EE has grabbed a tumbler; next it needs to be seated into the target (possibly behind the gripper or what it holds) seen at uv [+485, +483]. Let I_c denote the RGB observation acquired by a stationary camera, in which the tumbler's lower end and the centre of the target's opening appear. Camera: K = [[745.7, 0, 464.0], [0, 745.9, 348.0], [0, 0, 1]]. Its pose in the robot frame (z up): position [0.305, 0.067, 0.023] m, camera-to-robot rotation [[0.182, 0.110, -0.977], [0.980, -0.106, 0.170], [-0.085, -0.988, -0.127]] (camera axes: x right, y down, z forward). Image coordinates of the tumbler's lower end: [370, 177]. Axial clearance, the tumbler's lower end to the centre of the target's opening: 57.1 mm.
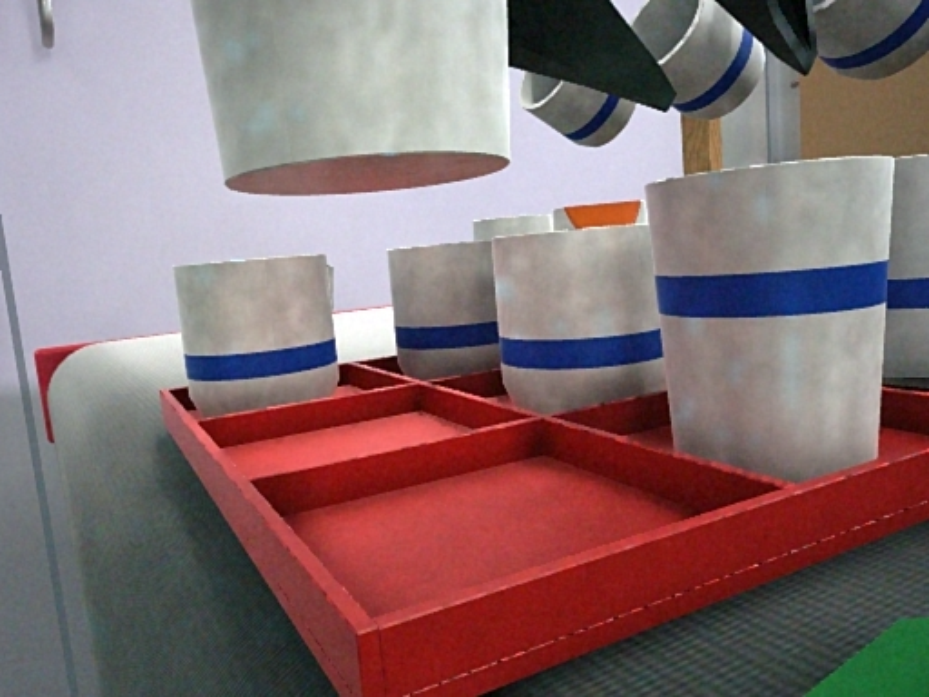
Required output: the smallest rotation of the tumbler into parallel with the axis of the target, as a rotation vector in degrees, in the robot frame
[0, 1, 0]
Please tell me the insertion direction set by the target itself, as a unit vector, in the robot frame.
[0.00, 0.00, -1.00]
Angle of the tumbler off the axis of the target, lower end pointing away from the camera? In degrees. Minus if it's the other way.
-1
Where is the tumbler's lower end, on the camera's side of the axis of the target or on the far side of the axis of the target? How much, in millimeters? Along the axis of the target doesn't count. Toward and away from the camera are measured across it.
18.8 mm to the camera's side
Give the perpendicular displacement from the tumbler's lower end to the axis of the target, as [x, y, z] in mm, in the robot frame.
[-16.7, 17.4, 0.0]
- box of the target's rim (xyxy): [246, 418, 785, 619]
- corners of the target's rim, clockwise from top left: [246, 479], [541, 418], [785, 487], [369, 619]
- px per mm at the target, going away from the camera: 1.6
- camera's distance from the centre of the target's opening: 14.6 cm
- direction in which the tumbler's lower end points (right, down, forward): [0.09, 0.99, 0.11]
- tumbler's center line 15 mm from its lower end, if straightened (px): [360, 78]
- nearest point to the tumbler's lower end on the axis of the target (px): [460, 181]
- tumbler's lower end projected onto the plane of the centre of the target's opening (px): [404, 526]
